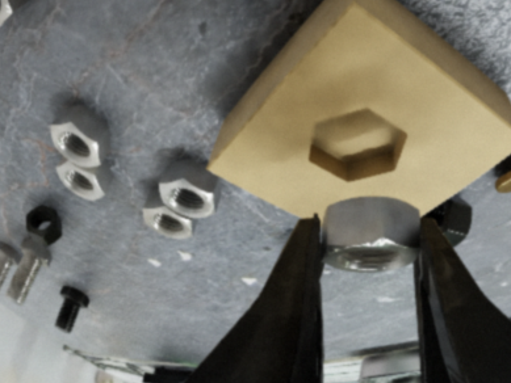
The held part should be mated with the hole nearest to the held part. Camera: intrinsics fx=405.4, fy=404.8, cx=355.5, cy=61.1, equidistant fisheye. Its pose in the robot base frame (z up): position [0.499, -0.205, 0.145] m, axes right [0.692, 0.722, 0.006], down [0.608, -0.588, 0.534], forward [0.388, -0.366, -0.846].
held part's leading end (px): [369, 214]
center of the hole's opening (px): [356, 148]
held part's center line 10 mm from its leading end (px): [370, 249]
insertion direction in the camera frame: [-0.01, -0.53, 0.85]
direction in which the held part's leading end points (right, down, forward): [-0.02, -0.70, 0.72]
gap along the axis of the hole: 19.6 mm
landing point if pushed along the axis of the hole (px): [367, 161]
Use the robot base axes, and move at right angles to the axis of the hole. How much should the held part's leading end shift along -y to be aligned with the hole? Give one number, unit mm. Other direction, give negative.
-1.7
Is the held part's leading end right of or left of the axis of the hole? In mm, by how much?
2.9 mm right
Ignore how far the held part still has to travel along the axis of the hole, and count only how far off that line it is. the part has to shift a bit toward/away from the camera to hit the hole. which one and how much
toward, 5.7 mm
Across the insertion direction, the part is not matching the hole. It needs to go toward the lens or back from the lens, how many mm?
Toward the lens, 5.7 mm.
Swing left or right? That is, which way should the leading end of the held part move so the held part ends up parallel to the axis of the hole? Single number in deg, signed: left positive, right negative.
0
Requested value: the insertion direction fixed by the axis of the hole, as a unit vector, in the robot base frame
[0.00, 0.00, -1.00]
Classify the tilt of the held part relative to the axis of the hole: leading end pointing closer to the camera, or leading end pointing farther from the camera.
closer
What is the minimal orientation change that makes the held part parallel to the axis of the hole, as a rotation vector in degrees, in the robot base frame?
[-8, -9, 0]
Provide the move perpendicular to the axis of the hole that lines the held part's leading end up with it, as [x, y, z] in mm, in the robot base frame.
[-6.2, 1.7, 0.0]
